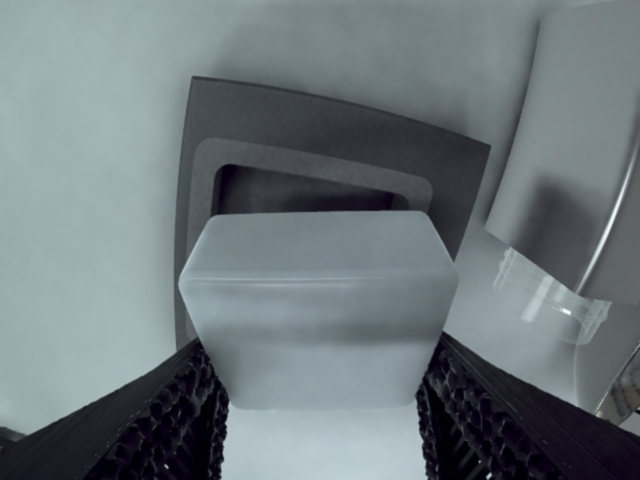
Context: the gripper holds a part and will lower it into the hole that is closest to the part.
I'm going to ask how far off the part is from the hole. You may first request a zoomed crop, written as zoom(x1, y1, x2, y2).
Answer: zoom(100, 50, 480, 430)
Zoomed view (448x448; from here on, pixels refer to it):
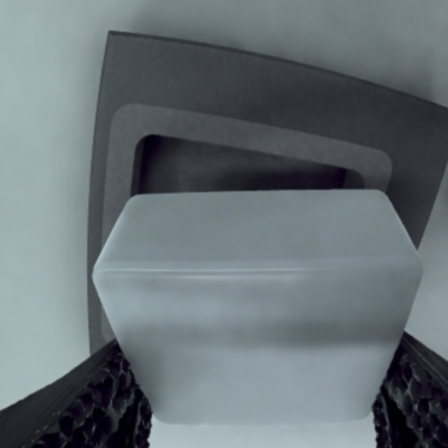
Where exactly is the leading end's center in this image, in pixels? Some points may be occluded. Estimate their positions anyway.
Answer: [259, 291]
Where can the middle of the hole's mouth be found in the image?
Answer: [236, 259]
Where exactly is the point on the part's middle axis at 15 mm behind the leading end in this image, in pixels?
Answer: [259, 337]
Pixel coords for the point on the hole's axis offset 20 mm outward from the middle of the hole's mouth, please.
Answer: [243, 300]
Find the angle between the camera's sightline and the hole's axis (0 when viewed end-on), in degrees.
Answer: 28
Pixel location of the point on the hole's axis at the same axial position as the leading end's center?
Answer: [239, 276]
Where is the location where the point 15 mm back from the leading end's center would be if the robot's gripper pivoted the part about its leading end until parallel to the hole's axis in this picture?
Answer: [267, 327]
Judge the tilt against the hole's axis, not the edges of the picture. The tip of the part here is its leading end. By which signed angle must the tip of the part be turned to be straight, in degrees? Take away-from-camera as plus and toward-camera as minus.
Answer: +10°
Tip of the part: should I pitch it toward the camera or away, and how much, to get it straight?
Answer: Away, 10°
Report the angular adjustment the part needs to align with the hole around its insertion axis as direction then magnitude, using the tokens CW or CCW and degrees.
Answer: CW 14
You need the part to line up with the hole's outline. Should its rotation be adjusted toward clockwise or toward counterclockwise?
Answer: It should be adjusted toward clockwise.
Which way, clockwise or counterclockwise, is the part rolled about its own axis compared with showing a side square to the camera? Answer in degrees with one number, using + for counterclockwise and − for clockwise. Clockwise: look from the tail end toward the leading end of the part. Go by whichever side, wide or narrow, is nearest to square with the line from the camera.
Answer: 1
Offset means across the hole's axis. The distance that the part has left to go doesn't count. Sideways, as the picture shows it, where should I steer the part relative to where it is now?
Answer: Further left
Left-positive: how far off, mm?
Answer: -4 mm
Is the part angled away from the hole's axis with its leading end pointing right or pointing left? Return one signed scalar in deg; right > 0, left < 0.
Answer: 8
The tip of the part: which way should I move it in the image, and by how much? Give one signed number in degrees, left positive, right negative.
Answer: 8°
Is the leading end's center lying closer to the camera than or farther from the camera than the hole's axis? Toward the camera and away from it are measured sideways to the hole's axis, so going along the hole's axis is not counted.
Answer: farther
